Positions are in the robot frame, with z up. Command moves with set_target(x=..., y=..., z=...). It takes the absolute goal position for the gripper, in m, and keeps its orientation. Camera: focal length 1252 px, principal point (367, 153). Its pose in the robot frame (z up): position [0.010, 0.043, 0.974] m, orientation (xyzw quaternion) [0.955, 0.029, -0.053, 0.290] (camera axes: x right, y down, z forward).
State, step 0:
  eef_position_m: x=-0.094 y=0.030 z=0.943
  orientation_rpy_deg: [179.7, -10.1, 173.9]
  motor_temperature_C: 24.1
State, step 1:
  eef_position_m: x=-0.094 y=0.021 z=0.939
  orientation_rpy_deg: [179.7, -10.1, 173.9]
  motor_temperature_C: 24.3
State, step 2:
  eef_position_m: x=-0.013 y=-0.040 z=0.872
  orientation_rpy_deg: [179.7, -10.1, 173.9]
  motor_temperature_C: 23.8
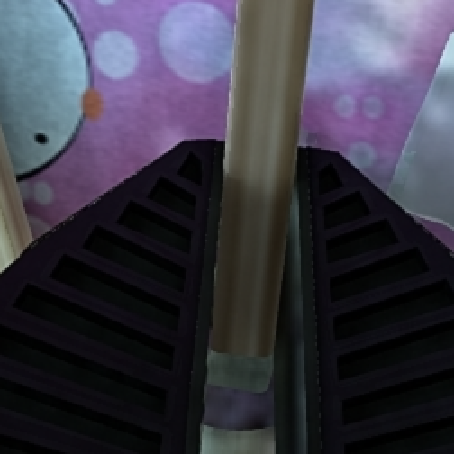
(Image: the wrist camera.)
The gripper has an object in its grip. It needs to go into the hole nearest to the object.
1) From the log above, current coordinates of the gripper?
x=-0.013 y=-0.040 z=0.872
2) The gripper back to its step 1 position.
set_target(x=-0.094, y=0.021, z=0.939)
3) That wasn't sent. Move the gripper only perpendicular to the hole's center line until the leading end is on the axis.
set_target(x=-0.013, y=-0.040, z=0.872)
